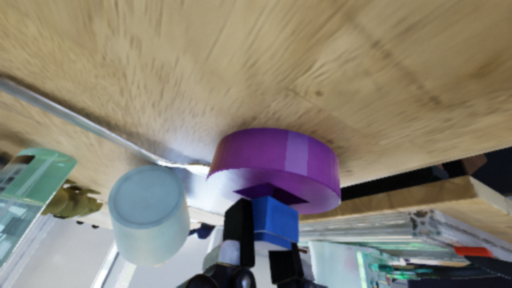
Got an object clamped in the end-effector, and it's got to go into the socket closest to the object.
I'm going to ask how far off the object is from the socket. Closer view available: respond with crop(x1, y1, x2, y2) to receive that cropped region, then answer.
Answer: crop(190, 128, 350, 288)
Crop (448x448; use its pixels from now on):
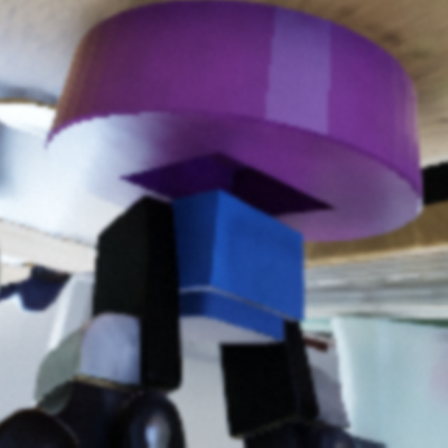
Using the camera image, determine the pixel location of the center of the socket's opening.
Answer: (223, 192)
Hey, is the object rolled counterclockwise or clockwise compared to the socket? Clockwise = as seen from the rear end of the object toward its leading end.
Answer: clockwise
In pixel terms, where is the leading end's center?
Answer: (212, 222)
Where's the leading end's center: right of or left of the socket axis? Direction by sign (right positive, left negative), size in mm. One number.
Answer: -1.8
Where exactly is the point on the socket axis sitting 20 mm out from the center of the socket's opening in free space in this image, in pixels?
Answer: (211, 285)
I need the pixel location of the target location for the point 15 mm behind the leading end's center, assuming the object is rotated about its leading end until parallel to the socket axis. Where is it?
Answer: (202, 288)
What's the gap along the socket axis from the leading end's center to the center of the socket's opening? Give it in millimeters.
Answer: 4.4 mm
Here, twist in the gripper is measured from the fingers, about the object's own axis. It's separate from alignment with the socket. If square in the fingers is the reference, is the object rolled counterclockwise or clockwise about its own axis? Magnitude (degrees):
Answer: 9 degrees clockwise
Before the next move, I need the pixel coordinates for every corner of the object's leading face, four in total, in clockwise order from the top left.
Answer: (120, 211), (219, 188), (305, 234), (206, 248)
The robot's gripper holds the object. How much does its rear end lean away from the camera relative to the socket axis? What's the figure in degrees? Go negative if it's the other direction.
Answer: -5
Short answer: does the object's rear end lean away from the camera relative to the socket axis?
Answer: no
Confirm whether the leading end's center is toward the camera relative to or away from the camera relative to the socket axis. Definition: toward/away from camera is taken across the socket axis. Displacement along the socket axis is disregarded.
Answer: away
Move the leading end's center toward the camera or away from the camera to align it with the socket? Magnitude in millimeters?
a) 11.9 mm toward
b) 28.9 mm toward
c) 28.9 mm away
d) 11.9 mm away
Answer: a
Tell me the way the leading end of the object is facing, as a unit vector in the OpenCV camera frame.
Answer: [0.12, -0.80, 0.59]
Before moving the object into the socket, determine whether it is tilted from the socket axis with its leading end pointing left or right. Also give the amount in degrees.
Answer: 3 degrees left
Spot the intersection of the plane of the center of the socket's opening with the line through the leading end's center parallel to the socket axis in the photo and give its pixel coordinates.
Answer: (214, 205)
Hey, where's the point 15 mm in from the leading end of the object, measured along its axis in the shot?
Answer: (206, 288)
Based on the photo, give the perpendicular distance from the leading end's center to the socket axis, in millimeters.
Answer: 12.1
